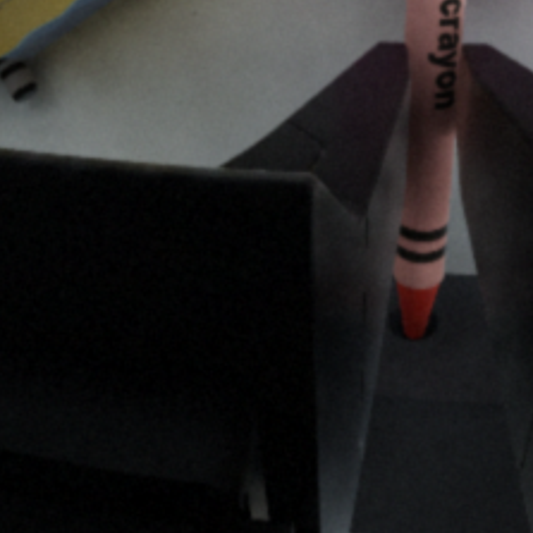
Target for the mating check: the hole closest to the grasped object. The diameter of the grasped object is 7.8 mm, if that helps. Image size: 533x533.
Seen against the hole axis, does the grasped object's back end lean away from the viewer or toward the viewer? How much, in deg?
5.0 degrees away
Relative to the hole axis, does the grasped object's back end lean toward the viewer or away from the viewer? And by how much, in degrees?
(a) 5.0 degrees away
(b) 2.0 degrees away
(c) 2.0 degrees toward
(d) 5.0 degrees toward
a
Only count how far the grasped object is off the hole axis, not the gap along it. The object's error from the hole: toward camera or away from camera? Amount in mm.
Toward camera, 8.5 mm.
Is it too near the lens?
Yes
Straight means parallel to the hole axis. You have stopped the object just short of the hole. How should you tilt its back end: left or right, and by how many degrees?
Left, 1.9°
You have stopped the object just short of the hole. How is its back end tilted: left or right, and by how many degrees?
Right, 1.9°
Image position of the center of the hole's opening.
(413,322)
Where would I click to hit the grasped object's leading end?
(413,333)
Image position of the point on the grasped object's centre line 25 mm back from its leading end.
(422,213)
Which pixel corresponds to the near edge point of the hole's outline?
(412,340)
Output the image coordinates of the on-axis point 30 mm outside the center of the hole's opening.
(416,193)
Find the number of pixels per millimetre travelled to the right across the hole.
5.6
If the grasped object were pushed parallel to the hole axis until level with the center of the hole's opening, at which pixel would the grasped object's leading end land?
(413,357)
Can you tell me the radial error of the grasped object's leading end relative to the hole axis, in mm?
8.5
